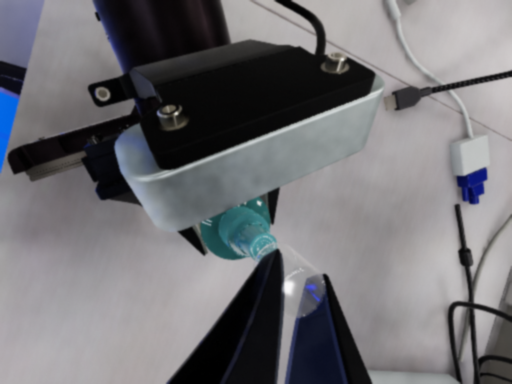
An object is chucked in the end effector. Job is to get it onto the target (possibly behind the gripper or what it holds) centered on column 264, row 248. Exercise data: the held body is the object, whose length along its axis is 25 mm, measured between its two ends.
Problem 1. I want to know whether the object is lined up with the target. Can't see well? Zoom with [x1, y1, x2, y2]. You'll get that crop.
[220, 210, 320, 310]
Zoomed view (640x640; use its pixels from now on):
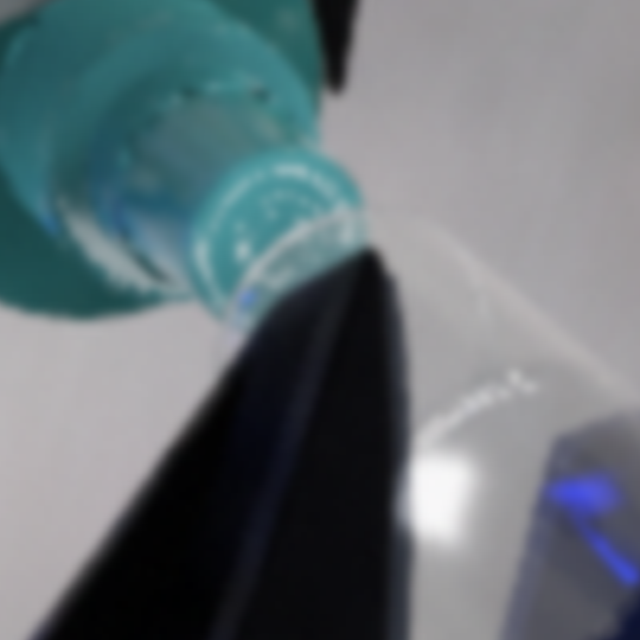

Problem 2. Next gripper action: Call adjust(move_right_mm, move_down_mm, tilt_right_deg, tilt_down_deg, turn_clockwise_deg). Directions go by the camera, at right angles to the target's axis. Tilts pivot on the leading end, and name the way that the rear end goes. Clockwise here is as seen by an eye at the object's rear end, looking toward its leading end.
adjust(-1.2, -4.2, 1, -1, 0)

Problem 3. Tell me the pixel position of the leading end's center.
[355, 352]

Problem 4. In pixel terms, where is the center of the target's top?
[282, 244]

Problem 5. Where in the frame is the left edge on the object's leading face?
[211, 370]

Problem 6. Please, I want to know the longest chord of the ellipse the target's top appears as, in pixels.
198

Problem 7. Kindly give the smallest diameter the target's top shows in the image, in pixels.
174

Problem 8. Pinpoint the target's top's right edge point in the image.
[373, 234]

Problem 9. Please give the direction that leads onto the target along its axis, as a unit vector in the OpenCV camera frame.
[-0.32, -0.12, 0.94]

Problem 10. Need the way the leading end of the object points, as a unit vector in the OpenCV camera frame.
[-0.30, -0.13, 0.94]

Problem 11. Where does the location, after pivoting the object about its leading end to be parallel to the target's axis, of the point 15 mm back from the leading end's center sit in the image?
[452, 445]

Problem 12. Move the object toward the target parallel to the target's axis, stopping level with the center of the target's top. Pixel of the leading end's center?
[297, 296]
